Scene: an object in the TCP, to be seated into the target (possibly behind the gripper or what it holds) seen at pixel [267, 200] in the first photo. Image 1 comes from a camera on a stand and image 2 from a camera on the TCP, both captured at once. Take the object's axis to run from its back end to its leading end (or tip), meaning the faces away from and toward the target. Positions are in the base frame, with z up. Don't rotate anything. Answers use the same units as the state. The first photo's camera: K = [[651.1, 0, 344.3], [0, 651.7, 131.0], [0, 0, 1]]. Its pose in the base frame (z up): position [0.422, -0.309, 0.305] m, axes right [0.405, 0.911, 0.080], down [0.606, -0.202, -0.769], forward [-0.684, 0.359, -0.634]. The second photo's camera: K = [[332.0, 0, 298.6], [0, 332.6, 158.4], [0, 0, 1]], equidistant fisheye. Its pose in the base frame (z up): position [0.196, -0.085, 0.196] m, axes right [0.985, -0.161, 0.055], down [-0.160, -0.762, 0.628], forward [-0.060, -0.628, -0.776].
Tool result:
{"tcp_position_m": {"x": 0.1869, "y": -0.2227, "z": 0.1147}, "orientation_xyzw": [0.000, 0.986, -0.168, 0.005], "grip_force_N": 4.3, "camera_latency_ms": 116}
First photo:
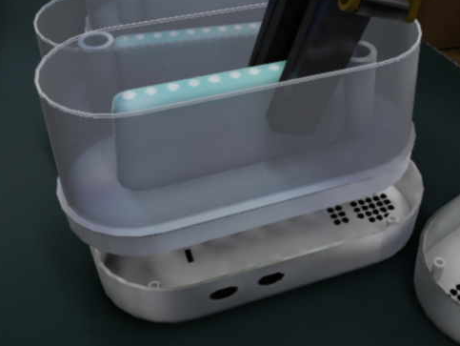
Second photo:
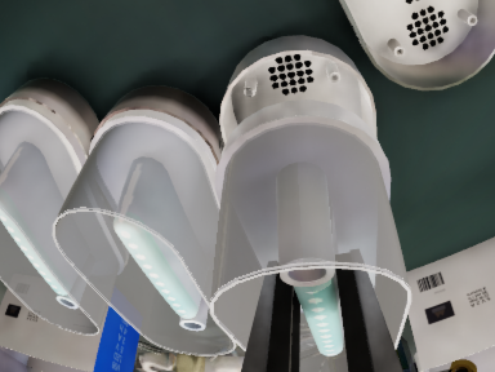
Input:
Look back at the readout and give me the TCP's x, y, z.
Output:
{"x": 0.1869, "y": -0.2227, "z": 0.1147}
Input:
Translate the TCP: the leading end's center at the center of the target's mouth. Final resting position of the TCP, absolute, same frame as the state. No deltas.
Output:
{"x": 0.1883, "y": -0.2136, "z": 0.0911}
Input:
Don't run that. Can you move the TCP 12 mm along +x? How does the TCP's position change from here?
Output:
{"x": 0.0120, "y": 0.0000, "z": 0.0000}
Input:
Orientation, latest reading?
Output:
[0.000, 0.986, -0.168, 0.005]
